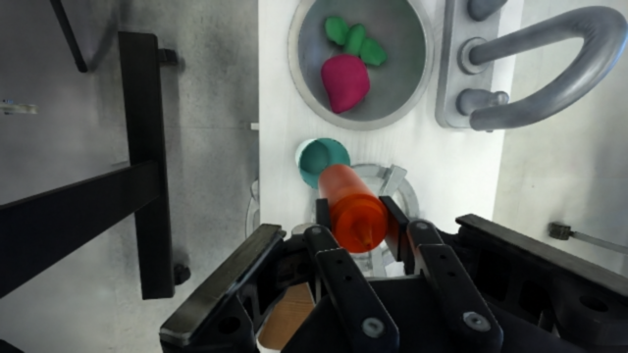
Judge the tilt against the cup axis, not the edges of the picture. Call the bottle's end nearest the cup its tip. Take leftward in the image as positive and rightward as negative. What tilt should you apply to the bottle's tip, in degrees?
7°

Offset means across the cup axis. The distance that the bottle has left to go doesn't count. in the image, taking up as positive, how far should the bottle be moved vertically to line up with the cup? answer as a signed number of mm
+13.3 mm

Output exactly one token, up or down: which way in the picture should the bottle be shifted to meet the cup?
up

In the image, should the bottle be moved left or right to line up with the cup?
Left

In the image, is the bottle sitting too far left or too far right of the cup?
Right

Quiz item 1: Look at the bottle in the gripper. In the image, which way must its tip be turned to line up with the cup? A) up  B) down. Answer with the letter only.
B

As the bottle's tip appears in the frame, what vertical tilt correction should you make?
Tip tilted down
